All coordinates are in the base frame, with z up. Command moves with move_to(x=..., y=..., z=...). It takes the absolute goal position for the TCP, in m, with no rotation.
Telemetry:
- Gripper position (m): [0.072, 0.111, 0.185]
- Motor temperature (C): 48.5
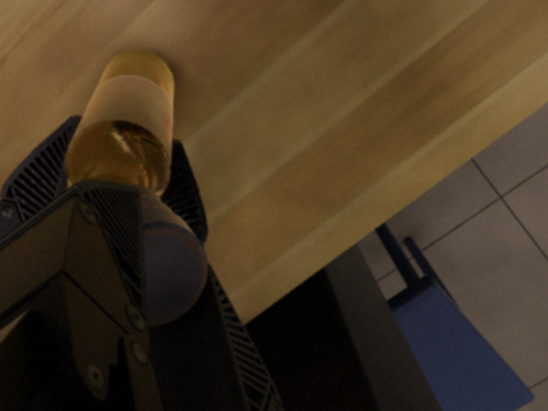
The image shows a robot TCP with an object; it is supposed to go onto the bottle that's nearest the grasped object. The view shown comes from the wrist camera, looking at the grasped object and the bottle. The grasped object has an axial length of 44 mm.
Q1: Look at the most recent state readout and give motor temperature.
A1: 48.5 C

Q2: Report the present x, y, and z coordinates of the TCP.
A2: [0.072, 0.111, 0.185]

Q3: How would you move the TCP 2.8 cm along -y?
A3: move_to(x=0.072, y=0.083, z=0.185)
